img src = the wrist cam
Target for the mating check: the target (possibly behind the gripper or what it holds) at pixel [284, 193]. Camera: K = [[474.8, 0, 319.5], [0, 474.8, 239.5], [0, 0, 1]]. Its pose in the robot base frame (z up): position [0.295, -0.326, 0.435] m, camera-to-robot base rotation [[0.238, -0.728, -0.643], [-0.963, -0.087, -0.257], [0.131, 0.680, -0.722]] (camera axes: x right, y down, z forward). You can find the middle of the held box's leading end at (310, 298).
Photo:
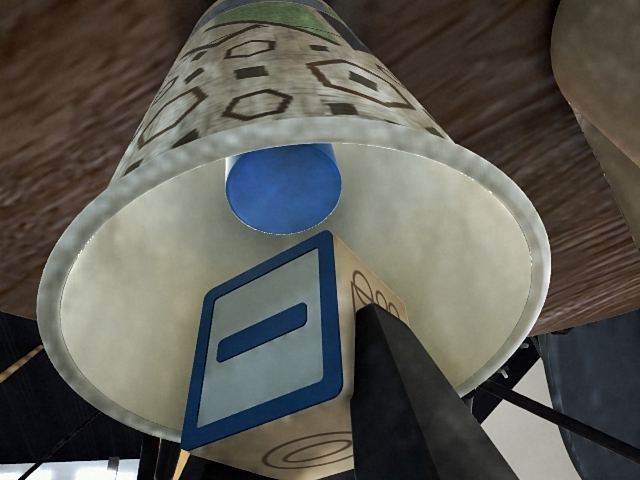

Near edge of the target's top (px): (277, 143)
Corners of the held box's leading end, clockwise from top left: (202, 291), (330, 226), (407, 303), (296, 349)
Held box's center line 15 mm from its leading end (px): (317, 366)
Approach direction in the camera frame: [-0.13, -0.68, 0.72]
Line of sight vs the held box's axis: 56°

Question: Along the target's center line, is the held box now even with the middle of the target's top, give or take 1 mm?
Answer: No
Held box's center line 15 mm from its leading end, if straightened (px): (320, 362)
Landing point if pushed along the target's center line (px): (294, 193)

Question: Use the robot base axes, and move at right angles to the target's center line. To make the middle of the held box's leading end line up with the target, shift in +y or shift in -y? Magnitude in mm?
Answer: 2 mm +y

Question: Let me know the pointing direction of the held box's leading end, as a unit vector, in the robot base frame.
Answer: [0.10, -0.01, -0.99]

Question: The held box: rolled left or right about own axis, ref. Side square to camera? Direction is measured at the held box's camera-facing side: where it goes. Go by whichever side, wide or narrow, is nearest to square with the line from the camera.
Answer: Left

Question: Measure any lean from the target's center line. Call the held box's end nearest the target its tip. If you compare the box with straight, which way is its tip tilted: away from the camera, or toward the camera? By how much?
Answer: Toward the camera, 5 degrees

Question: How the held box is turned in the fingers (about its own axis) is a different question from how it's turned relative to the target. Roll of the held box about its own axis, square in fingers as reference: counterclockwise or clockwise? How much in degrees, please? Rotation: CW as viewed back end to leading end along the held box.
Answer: 10° clockwise

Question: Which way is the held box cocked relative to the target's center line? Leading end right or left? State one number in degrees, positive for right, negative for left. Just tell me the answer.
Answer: 2

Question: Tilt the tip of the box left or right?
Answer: Left

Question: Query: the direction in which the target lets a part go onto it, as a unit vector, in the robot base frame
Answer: [0.00, 0.00, -1.00]

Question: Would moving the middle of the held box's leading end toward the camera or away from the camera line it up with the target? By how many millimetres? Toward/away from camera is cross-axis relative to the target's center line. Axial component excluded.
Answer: 0 mm
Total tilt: 6°
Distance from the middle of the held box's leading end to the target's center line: 3 mm
